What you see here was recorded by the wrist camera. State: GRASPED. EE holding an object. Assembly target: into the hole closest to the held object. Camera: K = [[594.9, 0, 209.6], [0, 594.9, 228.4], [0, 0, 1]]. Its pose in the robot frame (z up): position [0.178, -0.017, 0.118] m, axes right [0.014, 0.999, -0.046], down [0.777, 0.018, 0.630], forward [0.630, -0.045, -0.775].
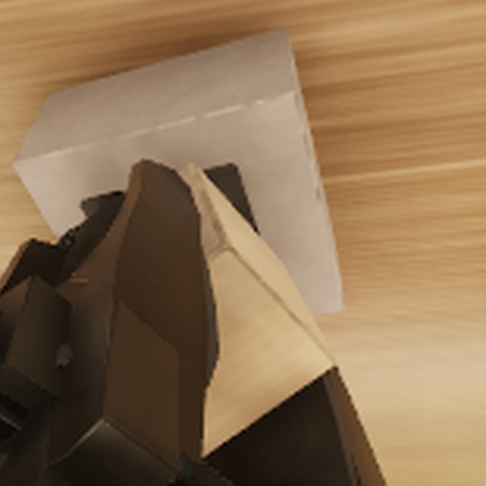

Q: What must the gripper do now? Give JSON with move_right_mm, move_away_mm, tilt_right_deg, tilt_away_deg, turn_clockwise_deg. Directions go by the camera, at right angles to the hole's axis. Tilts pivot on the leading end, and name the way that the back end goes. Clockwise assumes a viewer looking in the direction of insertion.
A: {"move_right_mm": -0.4, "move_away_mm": -0.3, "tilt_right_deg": -12, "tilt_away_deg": 12, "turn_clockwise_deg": 20}

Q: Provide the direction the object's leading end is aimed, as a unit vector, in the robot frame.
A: [0.16, -0.24, -0.96]

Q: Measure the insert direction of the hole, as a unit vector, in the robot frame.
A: [0.00, 0.00, -1.00]

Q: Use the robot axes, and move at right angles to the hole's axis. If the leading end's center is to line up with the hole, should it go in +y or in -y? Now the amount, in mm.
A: 0 mm

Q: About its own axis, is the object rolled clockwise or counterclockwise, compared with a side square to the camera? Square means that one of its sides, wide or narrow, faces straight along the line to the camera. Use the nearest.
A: counterclockwise

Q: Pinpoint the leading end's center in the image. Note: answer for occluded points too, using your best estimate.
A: (180, 263)

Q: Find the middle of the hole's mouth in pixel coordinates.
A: (180, 246)

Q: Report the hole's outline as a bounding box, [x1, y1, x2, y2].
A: [73, 162, 277, 314]

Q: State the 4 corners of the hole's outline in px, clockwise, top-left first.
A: (73, 199), (236, 162), (277, 289), (136, 314)

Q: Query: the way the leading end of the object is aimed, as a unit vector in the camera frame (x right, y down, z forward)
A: [-0.19, -0.48, 0.86]

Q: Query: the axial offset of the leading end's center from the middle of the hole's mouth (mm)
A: 5 mm

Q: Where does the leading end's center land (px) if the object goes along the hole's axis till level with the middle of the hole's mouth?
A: (182, 248)

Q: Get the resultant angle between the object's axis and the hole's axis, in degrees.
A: 17°

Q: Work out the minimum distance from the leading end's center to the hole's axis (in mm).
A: 0 mm
